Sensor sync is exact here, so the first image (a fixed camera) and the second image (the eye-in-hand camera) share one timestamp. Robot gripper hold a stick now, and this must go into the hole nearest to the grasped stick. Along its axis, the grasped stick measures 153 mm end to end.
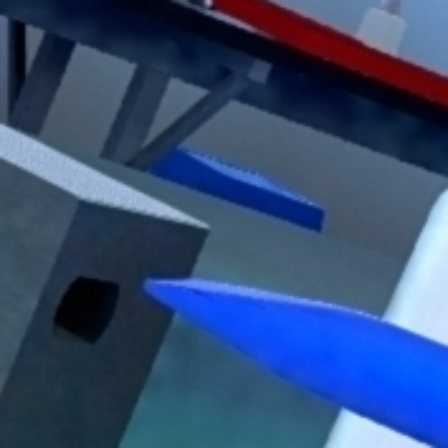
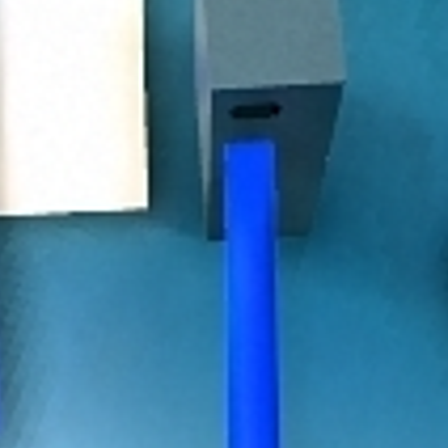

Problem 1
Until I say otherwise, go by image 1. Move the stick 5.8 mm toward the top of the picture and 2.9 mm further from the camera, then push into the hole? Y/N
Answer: No. That move goes the wrong way. Tilt the stick's back end 4° toward the bottom of the picture and 4° further from the camera, pivoting on its leading end. Shift the stick 5.8 mm toward the bottom of the picture and 2.9 mm further from the camera. Then push it straight in.
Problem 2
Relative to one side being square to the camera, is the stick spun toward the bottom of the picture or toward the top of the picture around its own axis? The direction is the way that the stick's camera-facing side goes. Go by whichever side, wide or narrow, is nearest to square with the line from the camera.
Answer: down
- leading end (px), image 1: (169, 283)
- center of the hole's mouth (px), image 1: (85, 310)
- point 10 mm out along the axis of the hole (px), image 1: (167, 354)
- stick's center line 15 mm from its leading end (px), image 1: (299, 337)
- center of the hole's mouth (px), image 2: (255, 111)
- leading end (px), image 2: (249, 143)
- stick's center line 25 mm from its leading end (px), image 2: (251, 280)
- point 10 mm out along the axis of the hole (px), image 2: (259, 164)
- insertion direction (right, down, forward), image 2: [-0.07, -0.96, 0.26]
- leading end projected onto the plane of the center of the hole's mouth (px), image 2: (246, 97)
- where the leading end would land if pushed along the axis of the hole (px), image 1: (100, 247)
